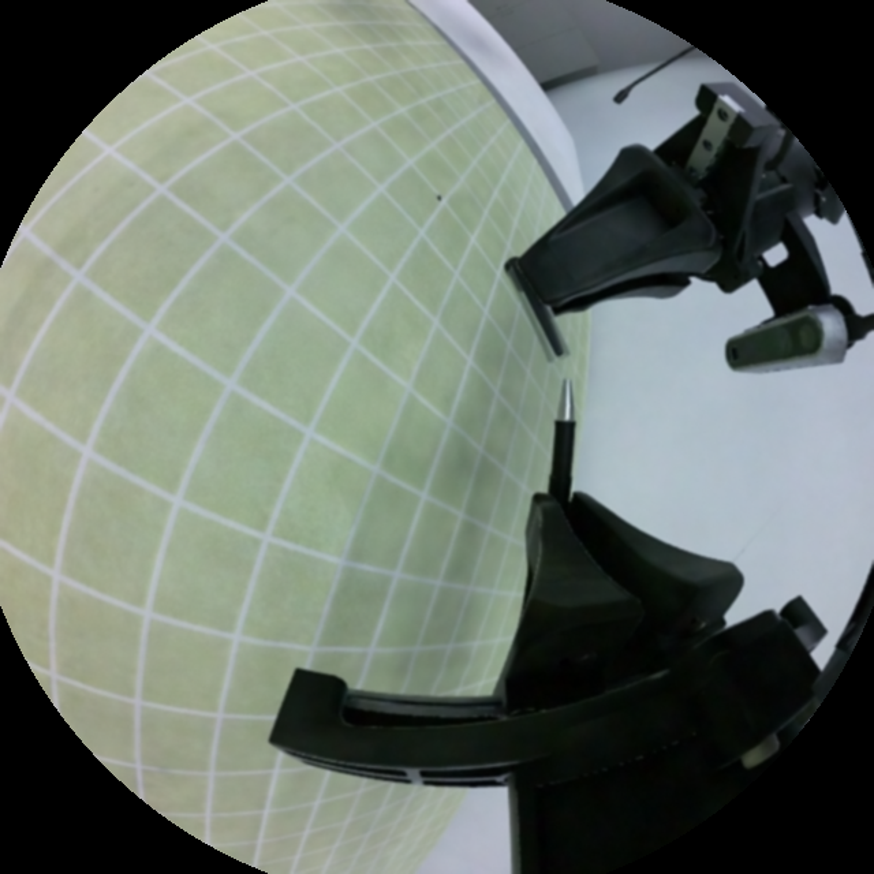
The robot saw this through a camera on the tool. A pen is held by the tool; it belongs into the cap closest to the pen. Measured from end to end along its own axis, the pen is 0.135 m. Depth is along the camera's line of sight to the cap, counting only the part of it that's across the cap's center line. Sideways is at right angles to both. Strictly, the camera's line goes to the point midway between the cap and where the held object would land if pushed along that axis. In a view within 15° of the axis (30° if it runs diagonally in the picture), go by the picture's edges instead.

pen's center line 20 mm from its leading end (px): (564, 432)
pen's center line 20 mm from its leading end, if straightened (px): (586, 429)
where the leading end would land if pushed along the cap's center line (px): (558, 359)

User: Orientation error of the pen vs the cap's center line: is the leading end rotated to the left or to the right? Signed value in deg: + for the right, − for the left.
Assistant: 24

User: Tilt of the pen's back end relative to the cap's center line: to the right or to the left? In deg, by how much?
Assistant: left, 24°
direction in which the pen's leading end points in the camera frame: [0.02, -0.99, -0.14]

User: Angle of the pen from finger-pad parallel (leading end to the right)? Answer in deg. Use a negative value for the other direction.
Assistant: 0
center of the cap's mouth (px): (559, 358)
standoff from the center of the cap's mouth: 8.0 mm
